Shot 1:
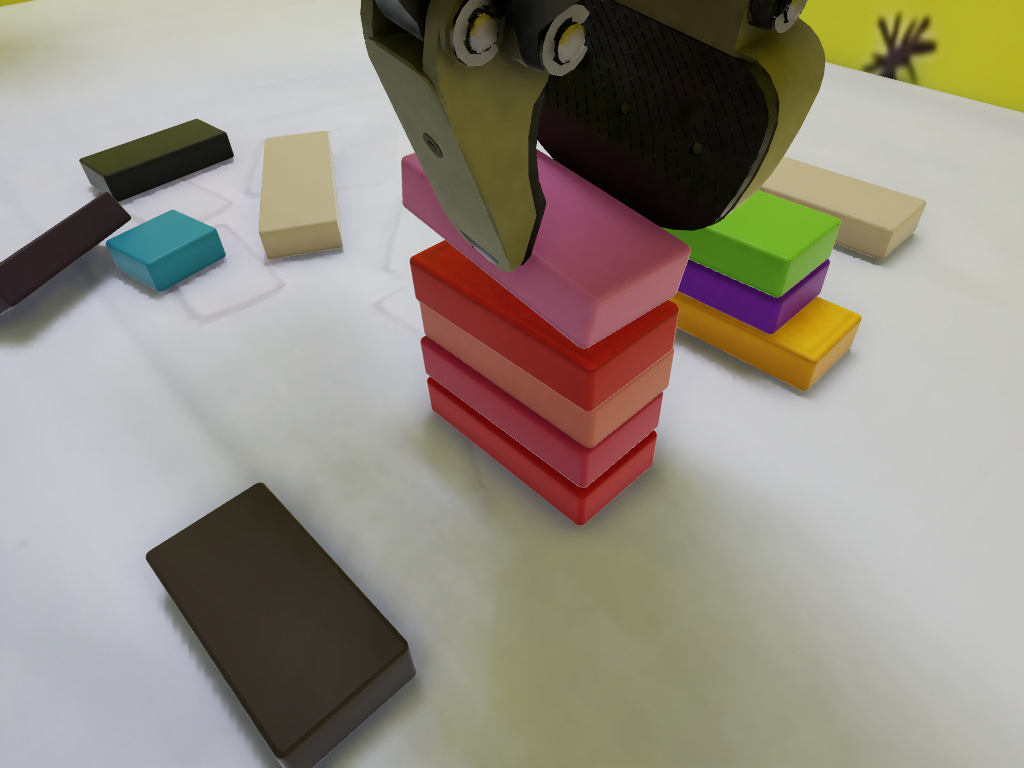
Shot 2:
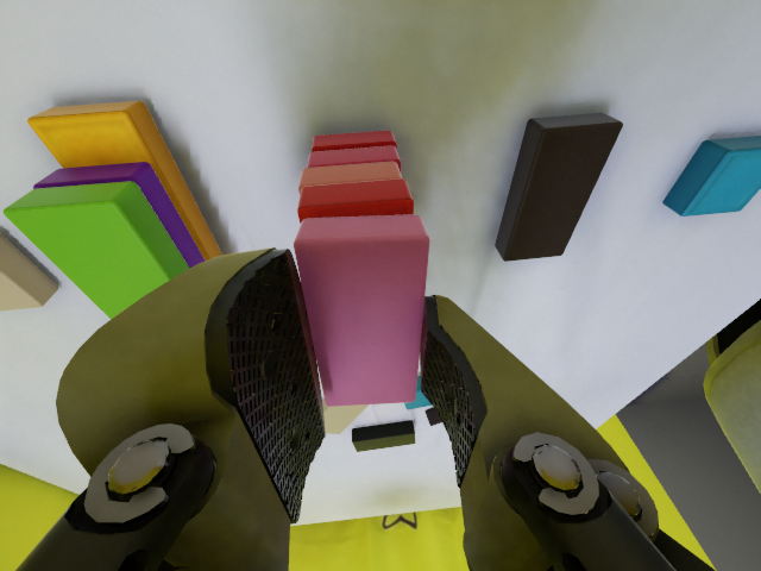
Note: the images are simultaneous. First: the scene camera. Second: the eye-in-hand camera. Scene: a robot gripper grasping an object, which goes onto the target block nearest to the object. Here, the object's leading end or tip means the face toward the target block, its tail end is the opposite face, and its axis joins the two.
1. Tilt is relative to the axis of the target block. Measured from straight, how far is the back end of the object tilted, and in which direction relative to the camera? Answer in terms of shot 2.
8°, toward the camera
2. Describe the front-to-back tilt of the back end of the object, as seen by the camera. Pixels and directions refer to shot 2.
Leaning toward the camera
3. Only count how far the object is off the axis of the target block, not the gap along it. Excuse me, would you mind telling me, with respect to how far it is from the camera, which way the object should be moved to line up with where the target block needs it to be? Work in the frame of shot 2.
Nearer the camera
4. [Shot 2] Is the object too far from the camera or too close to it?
Too far from the camera, by 0.6 mm.
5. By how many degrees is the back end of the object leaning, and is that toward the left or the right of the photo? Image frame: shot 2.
3°, toward the left.
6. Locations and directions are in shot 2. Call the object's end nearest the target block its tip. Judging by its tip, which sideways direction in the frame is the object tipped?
Right
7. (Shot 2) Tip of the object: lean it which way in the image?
Left
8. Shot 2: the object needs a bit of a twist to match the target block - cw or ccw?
ccw
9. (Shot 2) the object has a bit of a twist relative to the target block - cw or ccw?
cw
